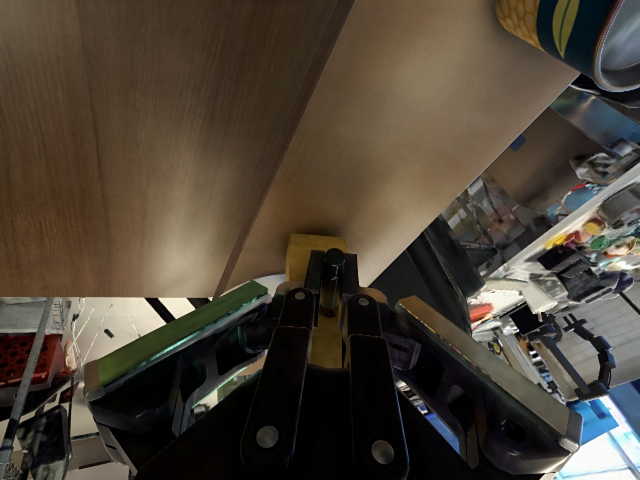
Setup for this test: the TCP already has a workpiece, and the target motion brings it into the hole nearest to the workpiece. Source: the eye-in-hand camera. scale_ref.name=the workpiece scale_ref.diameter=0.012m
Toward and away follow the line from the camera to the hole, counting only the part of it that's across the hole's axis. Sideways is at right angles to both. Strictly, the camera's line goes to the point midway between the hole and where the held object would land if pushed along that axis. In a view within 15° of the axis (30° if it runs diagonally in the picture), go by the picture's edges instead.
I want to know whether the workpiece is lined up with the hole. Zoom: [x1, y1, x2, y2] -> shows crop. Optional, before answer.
[300, 250, 400, 350]
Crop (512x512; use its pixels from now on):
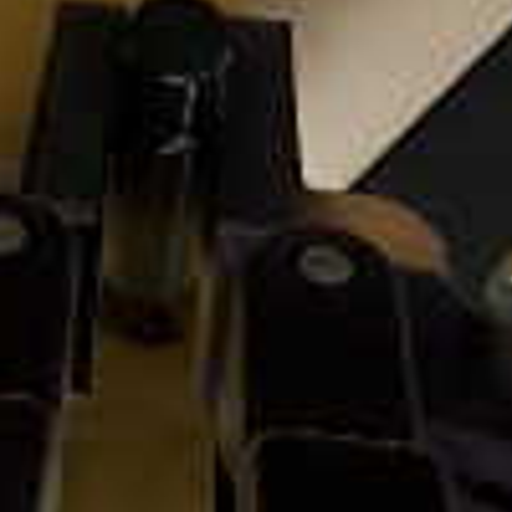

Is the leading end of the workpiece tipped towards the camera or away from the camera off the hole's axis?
away

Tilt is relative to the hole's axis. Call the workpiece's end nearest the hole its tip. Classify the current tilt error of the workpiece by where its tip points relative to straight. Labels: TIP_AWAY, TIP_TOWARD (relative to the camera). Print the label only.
TIP_AWAY

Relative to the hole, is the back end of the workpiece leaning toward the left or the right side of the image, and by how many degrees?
Toward the left side, 6 degrees

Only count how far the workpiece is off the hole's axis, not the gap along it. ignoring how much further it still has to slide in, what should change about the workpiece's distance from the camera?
make it closer

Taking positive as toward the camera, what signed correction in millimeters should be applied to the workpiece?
+2.7 mm

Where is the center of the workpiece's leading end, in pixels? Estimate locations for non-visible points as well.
[151, 255]

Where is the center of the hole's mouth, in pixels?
[146, 287]

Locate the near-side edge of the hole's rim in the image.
[124, 341]

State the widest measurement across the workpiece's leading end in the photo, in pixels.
102 px

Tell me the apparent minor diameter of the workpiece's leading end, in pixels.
96 px

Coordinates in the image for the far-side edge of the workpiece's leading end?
[168, 211]

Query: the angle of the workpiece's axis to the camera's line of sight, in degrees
21°

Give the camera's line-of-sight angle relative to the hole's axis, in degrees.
31°

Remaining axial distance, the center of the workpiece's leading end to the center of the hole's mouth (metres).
0.0026 m

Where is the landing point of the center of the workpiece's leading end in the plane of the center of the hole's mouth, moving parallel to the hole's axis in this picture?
[146, 266]

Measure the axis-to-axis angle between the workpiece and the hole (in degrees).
13°
